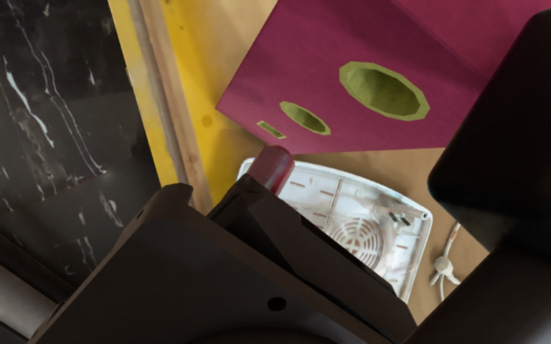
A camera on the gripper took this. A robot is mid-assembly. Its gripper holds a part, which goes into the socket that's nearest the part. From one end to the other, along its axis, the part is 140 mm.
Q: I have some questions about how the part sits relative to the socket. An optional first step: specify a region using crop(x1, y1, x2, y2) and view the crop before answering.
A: crop(240, 90, 350, 200)
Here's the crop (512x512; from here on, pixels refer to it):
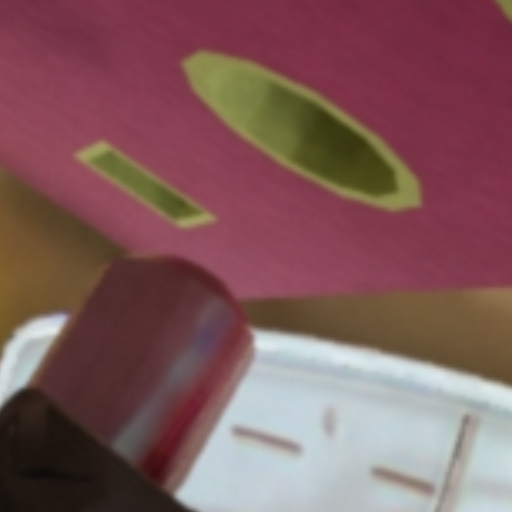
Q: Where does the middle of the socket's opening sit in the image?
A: x=301, y=133
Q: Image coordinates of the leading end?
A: x=192, y=286
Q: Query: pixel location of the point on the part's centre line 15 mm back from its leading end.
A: x=131, y=389
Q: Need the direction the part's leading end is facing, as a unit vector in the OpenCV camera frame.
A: [0.47, -0.80, 0.37]
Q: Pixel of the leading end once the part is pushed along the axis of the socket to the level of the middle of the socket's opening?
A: x=283, y=138
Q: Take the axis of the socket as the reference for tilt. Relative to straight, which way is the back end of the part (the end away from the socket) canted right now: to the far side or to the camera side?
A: Camera side
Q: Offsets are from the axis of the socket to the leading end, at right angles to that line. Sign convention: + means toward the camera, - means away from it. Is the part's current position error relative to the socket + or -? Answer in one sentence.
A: The error is -.
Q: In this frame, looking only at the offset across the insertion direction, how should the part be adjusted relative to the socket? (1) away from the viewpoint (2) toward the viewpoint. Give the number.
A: 2
